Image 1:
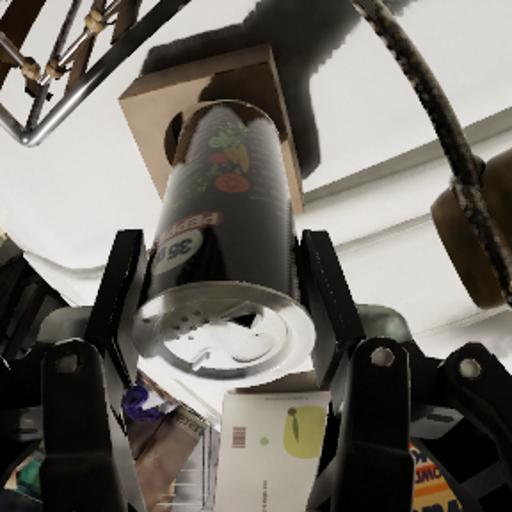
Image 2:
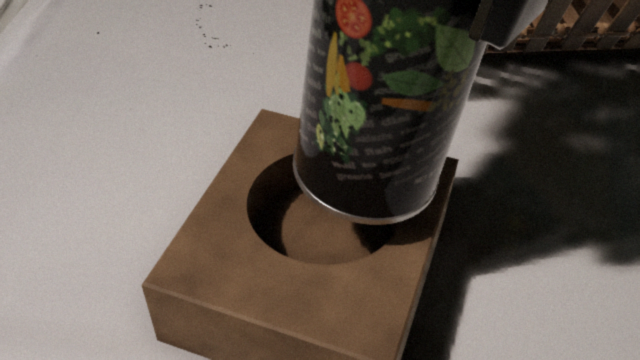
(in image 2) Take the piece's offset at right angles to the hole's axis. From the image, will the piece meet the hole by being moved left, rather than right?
Yes

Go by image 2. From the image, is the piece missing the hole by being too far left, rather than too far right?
No

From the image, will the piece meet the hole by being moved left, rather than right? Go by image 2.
Yes

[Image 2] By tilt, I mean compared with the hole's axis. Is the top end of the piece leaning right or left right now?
Right

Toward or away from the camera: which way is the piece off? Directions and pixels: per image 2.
Away from the camera

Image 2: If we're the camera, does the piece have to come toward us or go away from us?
toward us

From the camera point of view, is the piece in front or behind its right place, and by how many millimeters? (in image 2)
Behind, 3 mm
